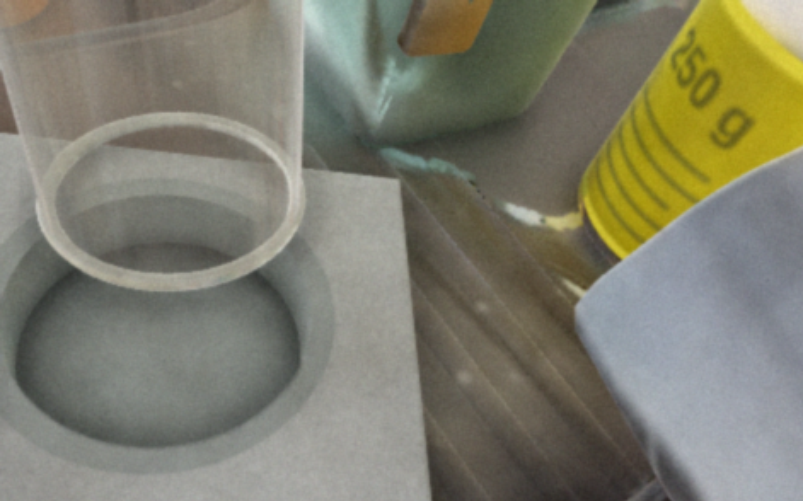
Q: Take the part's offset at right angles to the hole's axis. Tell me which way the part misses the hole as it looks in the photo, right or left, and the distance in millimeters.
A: Right, 2.8 millimeters

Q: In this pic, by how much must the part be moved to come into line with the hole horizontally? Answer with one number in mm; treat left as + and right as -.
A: +2.8 mm

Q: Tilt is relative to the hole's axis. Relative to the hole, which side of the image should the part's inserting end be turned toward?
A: Left

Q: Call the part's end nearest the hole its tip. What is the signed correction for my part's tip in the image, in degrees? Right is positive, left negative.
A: -5°

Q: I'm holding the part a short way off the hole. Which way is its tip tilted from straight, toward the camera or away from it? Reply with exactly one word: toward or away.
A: toward

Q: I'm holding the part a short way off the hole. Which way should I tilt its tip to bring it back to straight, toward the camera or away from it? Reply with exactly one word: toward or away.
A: away

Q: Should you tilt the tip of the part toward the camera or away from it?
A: away

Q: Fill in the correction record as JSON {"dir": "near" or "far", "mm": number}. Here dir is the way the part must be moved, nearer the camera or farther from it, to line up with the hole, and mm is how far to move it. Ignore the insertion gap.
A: {"dir": "near", "mm": 28.2}
